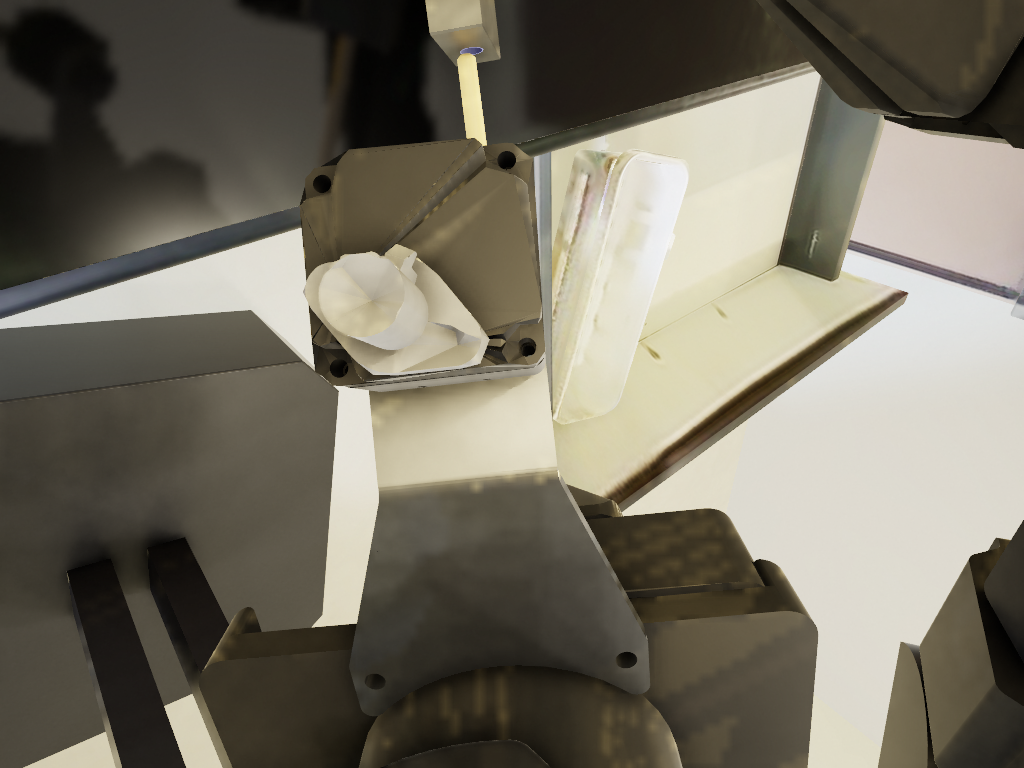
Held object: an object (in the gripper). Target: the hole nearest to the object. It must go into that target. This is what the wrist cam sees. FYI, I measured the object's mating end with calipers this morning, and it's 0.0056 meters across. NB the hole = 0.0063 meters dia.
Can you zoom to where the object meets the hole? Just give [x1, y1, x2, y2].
[410, 20, 540, 150]
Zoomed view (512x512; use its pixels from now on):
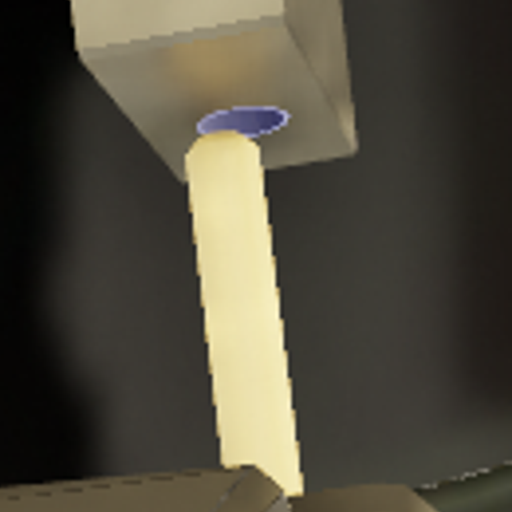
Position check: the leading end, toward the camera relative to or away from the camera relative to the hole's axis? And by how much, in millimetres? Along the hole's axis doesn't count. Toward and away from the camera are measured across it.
toward, 3.3 mm
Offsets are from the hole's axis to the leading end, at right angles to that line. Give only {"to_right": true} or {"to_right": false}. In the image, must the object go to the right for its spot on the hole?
{"to_right": true}
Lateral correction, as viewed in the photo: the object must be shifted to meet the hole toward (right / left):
Right
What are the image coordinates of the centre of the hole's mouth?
[242, 122]
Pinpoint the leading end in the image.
[220, 138]
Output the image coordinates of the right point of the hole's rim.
[285, 117]
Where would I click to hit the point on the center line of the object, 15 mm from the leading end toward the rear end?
[247, 354]
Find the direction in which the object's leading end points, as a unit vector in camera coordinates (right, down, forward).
[-0.12, -0.97, -0.20]
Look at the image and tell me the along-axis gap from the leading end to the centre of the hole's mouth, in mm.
1.9 mm
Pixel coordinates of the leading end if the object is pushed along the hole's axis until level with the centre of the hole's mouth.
[216, 111]
